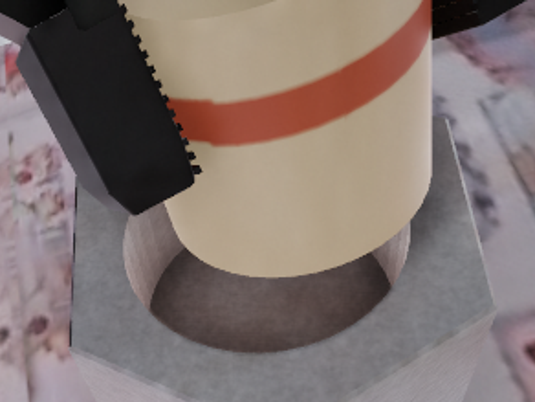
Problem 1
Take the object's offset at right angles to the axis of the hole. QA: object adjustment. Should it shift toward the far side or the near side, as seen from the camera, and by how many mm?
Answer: Near side, 4 mm
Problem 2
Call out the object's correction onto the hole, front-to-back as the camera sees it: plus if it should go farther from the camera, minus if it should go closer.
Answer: -4 mm
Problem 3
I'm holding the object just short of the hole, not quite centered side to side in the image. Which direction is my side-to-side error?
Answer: Rightward.
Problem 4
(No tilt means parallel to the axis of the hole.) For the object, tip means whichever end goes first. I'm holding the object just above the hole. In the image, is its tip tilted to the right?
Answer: Yes
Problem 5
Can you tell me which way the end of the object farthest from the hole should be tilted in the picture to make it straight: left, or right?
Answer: Right
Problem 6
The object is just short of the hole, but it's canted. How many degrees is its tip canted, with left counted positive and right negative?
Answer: -6°
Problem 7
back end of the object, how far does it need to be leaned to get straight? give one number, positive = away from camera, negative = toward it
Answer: -9°
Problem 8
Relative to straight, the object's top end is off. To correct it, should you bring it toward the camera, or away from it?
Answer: toward
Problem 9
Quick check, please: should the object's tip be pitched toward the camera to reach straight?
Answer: No
